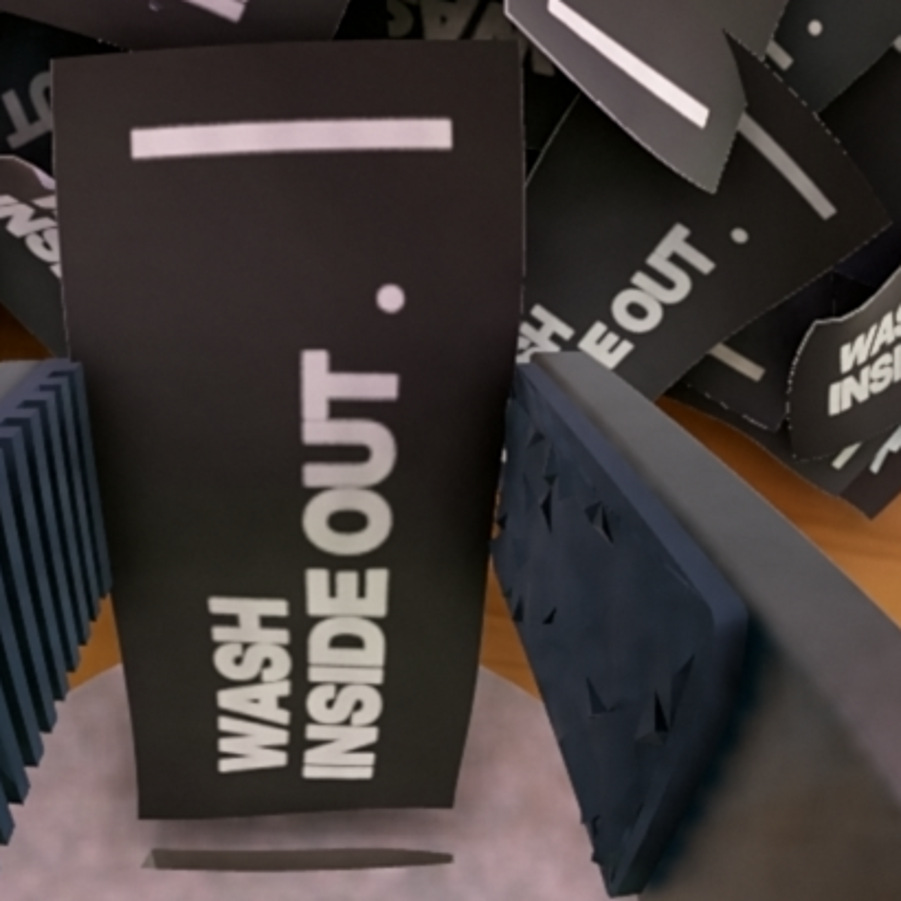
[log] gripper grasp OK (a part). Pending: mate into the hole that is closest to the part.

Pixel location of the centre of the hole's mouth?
(298, 860)
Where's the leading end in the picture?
(296, 817)
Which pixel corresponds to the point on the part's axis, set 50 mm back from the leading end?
(290, 453)
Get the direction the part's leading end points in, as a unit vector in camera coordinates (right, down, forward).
[0.03, 0.93, 0.36]
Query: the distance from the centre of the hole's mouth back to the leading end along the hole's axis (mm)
7 mm
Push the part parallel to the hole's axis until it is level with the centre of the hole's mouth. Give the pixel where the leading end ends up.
(295, 845)
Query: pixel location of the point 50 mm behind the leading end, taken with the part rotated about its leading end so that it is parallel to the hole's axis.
(300, 482)
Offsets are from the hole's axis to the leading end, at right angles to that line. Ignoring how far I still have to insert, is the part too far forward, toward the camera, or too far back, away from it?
It's too far back.
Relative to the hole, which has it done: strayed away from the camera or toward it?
away
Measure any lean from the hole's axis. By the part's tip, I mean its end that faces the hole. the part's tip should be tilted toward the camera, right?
no
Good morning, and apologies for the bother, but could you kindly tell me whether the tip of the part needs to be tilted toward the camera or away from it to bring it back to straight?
Away
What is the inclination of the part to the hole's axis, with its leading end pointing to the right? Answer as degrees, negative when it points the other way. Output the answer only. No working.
+1
